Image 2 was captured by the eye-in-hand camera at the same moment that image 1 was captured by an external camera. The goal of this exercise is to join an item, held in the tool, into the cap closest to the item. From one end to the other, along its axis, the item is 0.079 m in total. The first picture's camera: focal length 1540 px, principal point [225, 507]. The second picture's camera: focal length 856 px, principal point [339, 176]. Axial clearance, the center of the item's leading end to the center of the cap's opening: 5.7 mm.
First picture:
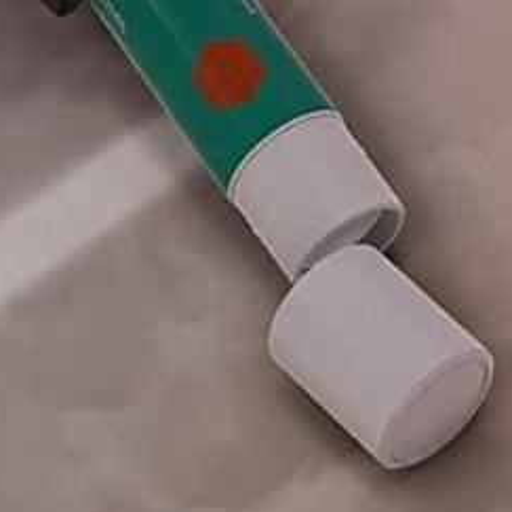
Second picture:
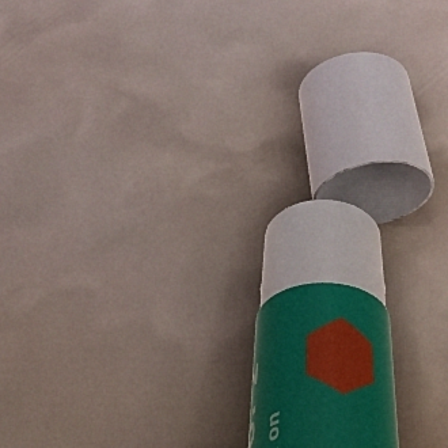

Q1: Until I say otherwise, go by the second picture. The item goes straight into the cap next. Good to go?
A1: No. Tilt the item's back end 6 degrees right and 12 degrees to the far side, pivoting on its leading end. Move the item 9.0 mm right and 0.6 mm to the near side. Then guide it straight in.
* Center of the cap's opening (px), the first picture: [326, 306]
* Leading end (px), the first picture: [350, 250]
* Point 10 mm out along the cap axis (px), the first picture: [278, 261]
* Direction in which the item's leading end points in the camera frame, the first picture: [0.53, 0.80, -0.28]
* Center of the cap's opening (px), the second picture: [373, 194]
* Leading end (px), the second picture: [322, 237]
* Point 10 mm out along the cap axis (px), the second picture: [384, 250]
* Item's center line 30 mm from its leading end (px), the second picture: [323, 412]
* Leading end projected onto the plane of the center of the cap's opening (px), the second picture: [318, 206]
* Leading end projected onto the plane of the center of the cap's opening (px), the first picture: [378, 275]
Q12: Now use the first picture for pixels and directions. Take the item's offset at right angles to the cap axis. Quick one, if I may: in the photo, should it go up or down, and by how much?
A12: Down, 7.6 mm
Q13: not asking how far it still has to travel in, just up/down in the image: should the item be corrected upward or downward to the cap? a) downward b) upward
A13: a
